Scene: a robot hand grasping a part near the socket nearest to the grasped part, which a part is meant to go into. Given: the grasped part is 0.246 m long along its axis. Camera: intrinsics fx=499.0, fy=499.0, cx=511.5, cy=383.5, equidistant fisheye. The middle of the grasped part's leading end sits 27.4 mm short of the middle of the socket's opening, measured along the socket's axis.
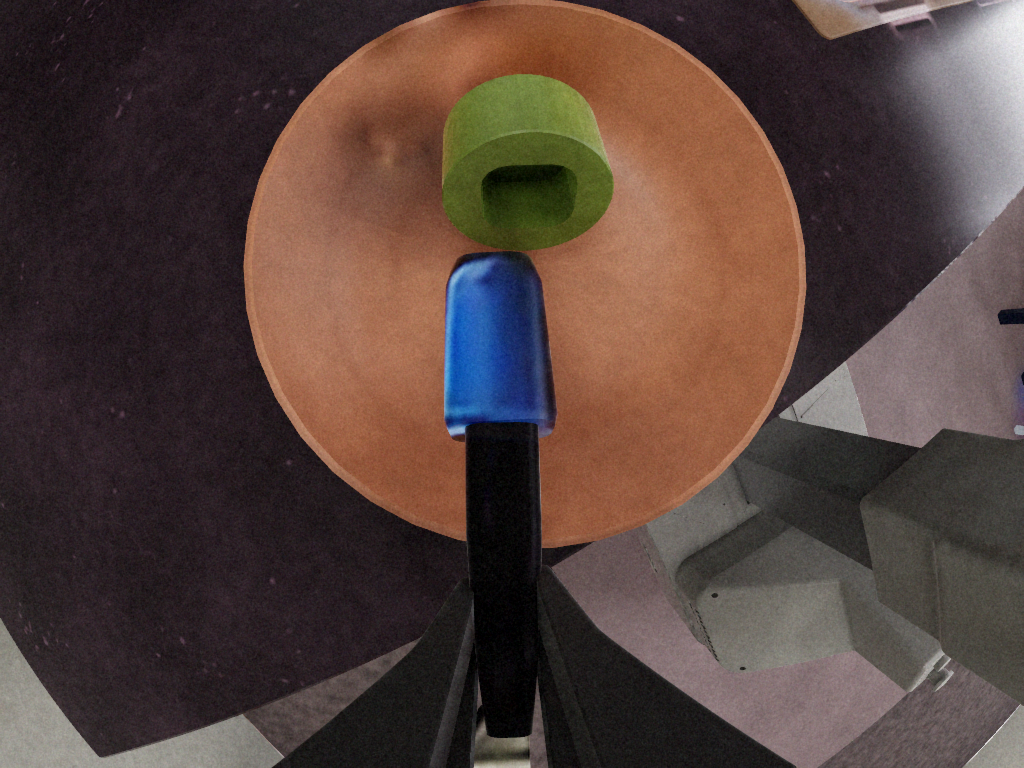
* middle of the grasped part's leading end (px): [492, 266]
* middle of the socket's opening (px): [528, 198]
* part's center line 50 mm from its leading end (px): [503, 460]
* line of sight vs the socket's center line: 45°
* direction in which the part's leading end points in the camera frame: [-0.06, -0.95, 0.30]
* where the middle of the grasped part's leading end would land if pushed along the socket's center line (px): [487, 192]
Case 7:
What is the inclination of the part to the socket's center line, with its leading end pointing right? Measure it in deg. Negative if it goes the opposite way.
1
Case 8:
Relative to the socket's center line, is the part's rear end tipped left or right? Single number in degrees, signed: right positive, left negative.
-1
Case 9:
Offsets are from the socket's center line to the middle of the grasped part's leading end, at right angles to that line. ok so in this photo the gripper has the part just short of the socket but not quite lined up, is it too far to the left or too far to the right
too far to the left
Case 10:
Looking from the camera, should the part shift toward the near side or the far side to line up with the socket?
Far side
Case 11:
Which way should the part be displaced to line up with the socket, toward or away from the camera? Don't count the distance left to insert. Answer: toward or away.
away
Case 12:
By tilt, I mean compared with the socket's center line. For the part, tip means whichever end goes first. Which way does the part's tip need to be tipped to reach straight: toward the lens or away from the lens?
Away from the lens, by 6°.
